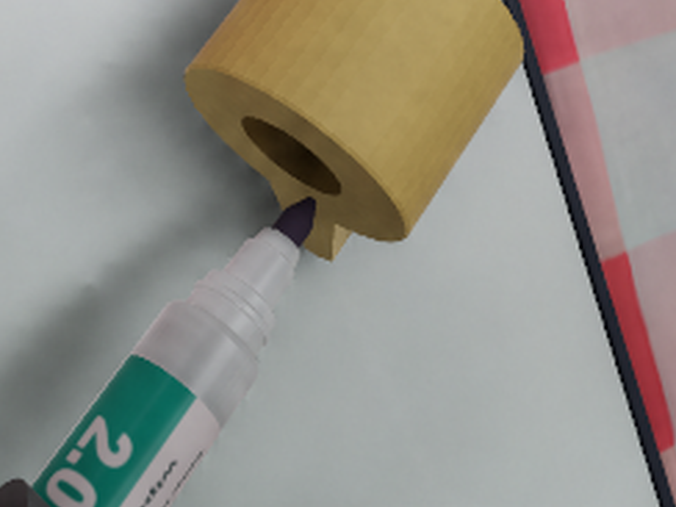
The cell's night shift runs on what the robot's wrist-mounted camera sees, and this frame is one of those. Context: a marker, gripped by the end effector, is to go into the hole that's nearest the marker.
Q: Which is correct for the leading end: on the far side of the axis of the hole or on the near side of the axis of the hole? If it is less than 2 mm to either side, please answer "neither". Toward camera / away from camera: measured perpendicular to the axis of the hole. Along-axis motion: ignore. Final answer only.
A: far side
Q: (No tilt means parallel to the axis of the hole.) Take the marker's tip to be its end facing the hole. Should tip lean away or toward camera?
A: toward
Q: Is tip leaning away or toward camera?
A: away
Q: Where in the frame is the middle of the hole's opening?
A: [290, 156]
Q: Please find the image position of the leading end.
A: [312, 199]
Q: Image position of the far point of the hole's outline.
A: [282, 169]
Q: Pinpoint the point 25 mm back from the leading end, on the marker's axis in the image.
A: [218, 330]
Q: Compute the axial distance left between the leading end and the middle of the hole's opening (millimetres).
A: 2
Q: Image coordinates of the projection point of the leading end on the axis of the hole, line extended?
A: [282, 168]
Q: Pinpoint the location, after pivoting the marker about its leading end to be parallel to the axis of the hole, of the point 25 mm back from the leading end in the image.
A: [217, 336]
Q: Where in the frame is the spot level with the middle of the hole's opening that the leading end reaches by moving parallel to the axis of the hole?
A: [321, 186]
